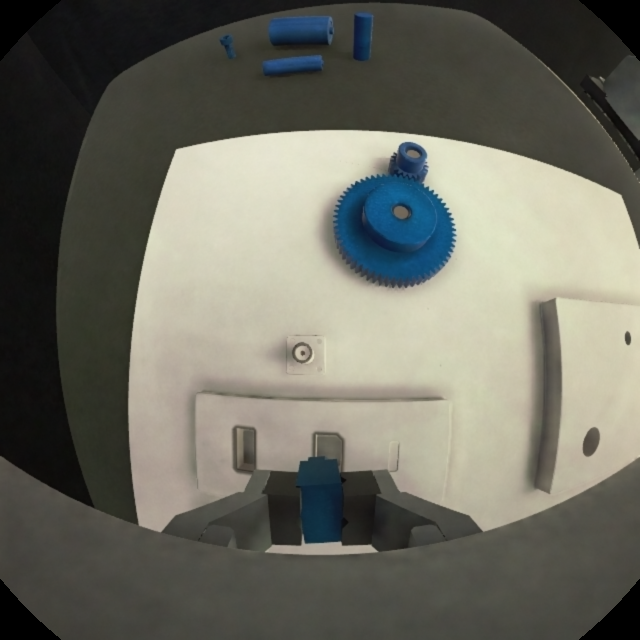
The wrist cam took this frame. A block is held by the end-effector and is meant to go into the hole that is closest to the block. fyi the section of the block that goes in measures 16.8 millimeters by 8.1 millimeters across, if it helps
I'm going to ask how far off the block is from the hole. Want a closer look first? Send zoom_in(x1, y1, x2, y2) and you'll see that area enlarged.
zoom_in(260, 380, 410, 530)
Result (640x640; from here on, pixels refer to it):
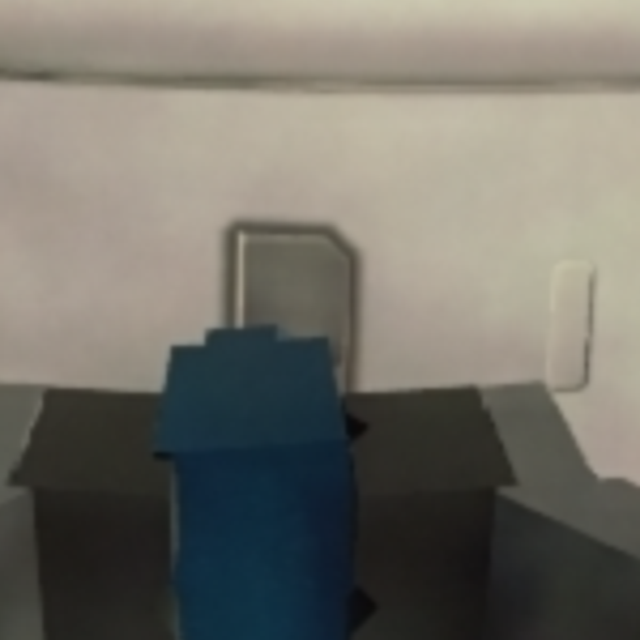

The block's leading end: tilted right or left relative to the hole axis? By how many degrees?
left, 4°

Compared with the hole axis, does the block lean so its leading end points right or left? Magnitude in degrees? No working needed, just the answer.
left, 4°

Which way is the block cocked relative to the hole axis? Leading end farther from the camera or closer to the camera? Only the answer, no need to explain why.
closer

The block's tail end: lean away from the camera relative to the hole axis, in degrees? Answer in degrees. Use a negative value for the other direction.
5

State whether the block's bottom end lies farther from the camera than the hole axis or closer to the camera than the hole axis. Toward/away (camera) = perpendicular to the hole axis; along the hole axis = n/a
farther

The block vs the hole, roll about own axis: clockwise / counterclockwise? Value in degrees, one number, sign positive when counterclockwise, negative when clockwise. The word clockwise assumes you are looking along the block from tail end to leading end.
6

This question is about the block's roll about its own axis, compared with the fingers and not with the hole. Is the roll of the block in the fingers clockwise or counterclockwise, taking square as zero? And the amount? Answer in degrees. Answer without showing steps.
counterclockwise, 5°

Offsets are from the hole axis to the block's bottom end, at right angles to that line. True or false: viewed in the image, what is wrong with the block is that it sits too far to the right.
False

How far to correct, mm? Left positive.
-1.7 mm
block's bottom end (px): [262, 413]
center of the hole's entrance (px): [292, 328]
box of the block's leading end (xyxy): [206, 324, 314, 497]
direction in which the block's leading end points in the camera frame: [-0.01, 0.09, 1.00]
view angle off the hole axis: 17°
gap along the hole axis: 21.8 mm
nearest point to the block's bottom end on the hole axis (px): [284, 402]
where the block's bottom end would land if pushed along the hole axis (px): [273, 337]
